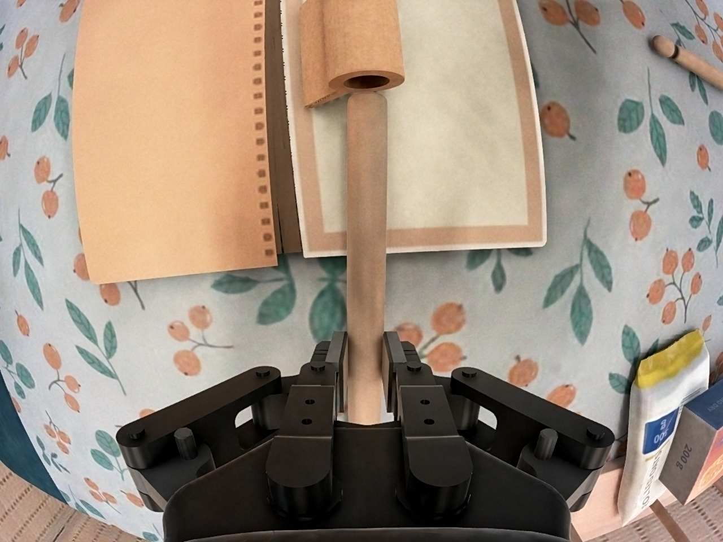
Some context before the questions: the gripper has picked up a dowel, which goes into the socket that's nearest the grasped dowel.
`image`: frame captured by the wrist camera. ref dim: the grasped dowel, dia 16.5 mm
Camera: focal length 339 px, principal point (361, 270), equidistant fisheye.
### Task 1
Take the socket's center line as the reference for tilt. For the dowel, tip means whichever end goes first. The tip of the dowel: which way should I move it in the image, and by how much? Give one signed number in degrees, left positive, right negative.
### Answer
4°

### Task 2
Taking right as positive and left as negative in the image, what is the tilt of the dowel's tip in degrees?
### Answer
4°

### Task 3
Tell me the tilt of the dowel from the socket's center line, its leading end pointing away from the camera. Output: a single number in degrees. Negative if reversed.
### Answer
+1

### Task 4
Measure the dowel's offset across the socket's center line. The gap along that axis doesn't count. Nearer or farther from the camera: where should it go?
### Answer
nearer

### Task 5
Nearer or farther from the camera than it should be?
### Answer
farther

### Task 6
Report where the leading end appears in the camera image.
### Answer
(367, 92)

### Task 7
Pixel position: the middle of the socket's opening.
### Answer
(366, 82)

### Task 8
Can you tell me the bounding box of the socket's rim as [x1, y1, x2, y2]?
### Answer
[343, 75, 389, 88]

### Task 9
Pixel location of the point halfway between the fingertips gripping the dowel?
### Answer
(365, 356)

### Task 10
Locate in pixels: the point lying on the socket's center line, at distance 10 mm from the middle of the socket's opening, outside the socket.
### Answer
(368, 105)

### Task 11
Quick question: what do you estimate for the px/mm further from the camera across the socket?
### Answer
0.7

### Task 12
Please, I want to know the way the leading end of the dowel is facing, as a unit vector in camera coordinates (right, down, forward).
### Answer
[0.01, -0.97, -0.23]

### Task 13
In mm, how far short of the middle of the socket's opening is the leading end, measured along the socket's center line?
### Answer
3.5 mm

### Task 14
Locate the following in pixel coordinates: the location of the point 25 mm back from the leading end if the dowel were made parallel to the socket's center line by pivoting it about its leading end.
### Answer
(372, 150)
